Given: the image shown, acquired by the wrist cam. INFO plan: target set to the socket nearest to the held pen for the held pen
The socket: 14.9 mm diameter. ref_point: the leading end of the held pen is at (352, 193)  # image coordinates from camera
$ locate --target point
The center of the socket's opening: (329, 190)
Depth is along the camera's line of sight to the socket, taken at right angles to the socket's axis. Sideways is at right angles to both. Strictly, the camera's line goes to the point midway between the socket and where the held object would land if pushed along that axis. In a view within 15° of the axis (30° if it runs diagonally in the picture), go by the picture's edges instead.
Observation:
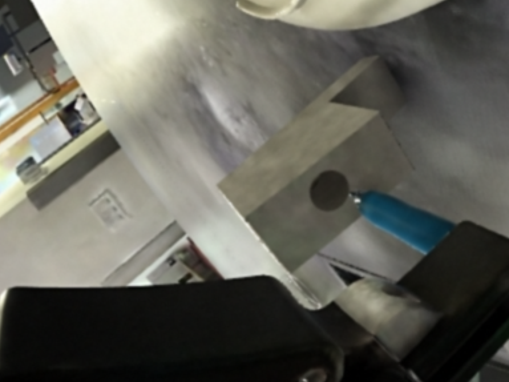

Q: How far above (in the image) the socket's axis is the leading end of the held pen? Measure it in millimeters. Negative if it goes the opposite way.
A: 2.9

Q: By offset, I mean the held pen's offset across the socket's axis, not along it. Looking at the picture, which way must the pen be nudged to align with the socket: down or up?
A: Down

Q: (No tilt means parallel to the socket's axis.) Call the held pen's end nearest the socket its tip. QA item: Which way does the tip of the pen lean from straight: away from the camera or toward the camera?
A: The tip leans 5.4° toward the camera.

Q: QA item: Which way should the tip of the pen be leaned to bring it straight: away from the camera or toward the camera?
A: The tip should be leaned 5.4° away from the camera.

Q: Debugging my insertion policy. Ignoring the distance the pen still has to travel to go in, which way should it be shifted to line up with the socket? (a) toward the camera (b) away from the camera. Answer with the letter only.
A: a

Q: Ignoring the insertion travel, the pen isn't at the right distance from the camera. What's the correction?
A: Bring it closer to the camera.

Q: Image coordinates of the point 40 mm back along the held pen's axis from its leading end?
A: (424, 231)

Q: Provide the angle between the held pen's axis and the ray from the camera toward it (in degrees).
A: 35.0 degrees

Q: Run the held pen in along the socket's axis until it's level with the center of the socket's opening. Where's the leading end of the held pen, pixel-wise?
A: (345, 190)
